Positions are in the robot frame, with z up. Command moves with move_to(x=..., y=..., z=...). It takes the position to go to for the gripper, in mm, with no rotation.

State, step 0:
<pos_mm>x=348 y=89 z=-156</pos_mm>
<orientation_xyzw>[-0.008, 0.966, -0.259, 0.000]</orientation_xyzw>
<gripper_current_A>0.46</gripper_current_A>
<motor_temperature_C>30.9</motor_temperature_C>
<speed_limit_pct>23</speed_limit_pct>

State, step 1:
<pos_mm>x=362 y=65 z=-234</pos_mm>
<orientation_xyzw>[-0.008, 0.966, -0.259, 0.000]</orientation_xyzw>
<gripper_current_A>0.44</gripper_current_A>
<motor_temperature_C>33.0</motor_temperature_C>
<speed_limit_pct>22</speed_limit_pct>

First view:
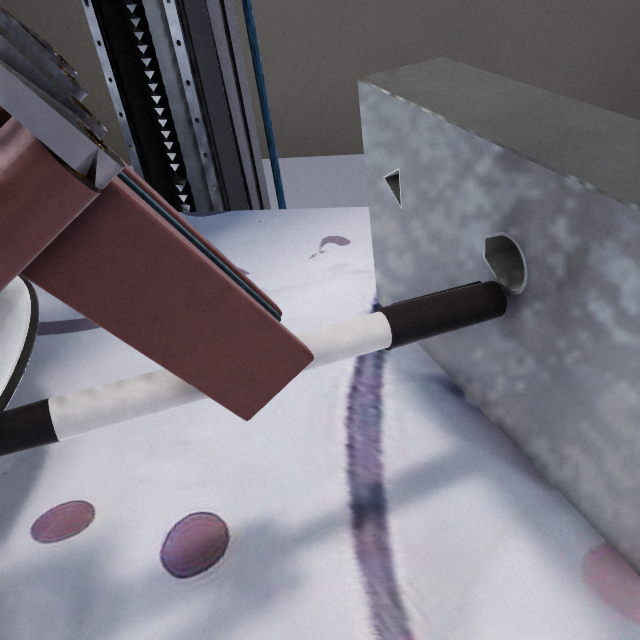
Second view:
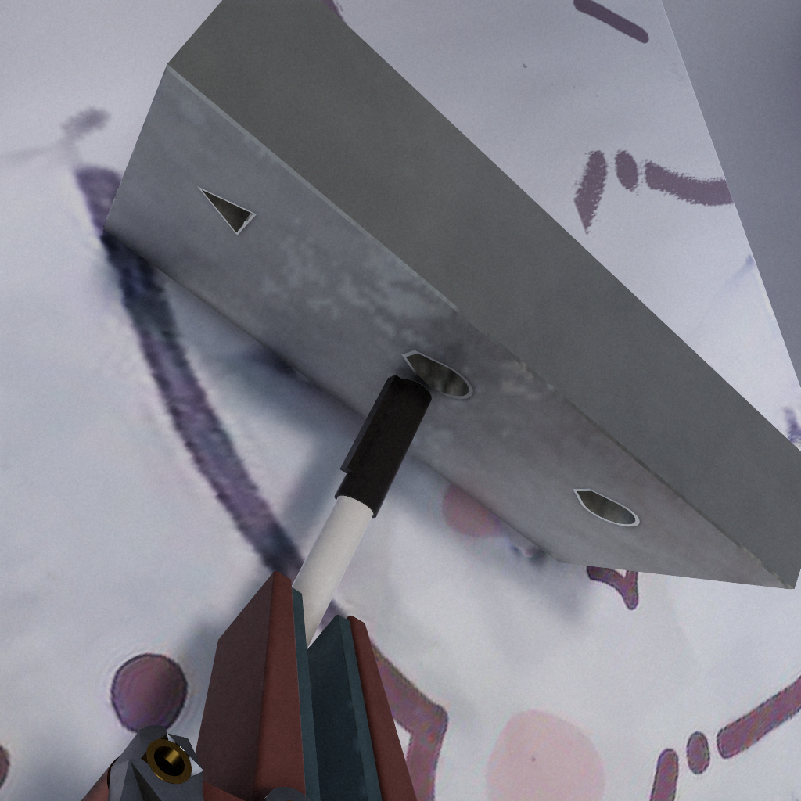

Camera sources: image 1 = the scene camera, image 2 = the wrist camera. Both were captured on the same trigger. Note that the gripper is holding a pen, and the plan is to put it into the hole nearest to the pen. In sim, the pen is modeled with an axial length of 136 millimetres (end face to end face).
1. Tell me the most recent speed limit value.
22%
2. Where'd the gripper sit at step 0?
x=348 y=89 z=-156
